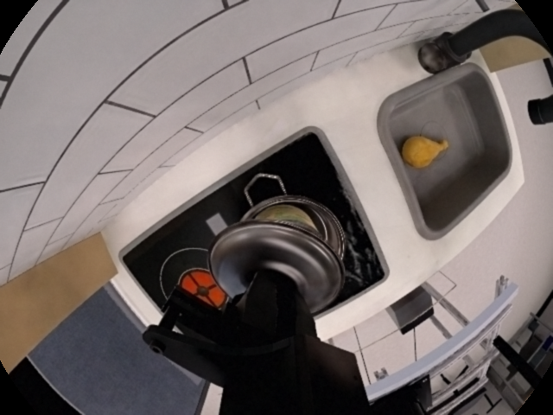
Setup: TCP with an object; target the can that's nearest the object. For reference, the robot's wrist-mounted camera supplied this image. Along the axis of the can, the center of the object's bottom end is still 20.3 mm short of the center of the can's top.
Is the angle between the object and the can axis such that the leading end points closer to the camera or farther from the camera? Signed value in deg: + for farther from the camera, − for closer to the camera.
-17

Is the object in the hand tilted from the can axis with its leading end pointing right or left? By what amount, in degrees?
Right, 10°

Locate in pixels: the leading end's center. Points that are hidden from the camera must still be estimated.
(273, 277)

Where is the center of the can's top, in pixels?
(285, 263)

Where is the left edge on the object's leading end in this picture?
(209, 269)

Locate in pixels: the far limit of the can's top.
(286, 299)

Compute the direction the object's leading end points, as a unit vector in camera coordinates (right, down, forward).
[0.16, -0.49, 0.86]

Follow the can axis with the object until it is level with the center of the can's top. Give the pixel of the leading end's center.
(273, 263)
